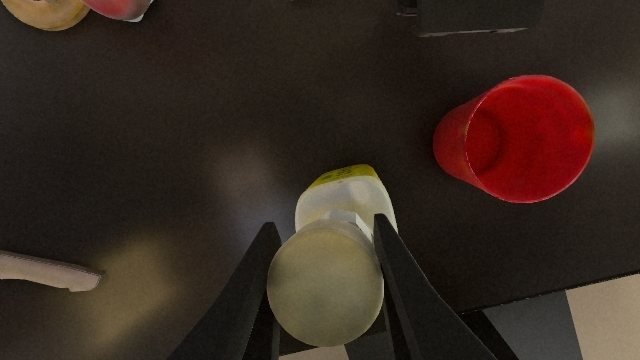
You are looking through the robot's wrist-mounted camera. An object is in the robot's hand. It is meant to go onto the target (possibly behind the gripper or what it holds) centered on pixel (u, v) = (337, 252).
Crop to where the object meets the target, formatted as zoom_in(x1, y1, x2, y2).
zoom_in(260, 180, 440, 360)
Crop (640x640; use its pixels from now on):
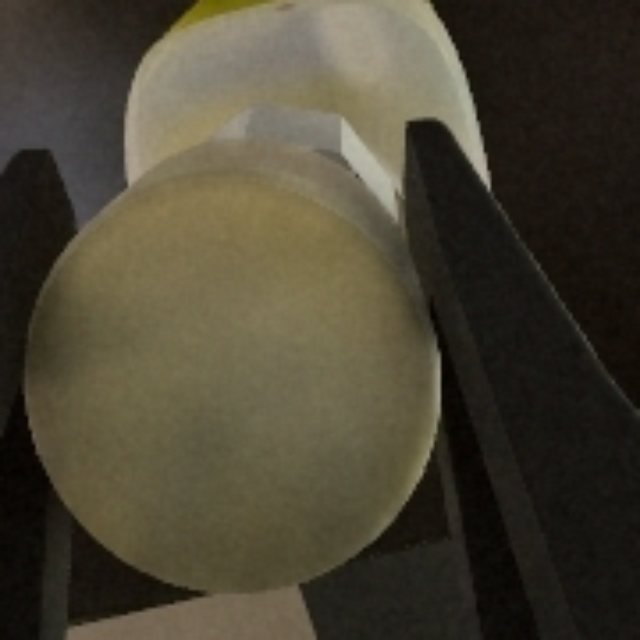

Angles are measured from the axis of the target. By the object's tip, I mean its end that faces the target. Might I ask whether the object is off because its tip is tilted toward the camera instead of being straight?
No

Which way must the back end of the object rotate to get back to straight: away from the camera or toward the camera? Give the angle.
Away from the camera, 7.9°

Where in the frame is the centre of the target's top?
(275, 256)

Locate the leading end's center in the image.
(247, 309)

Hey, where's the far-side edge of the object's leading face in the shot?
(217, 478)

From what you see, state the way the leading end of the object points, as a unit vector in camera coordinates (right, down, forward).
[0.11, 0.01, 0.99]

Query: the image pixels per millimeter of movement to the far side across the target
8.4

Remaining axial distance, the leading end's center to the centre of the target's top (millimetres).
15.7 mm

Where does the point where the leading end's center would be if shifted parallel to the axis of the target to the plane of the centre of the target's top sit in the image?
(259, 250)
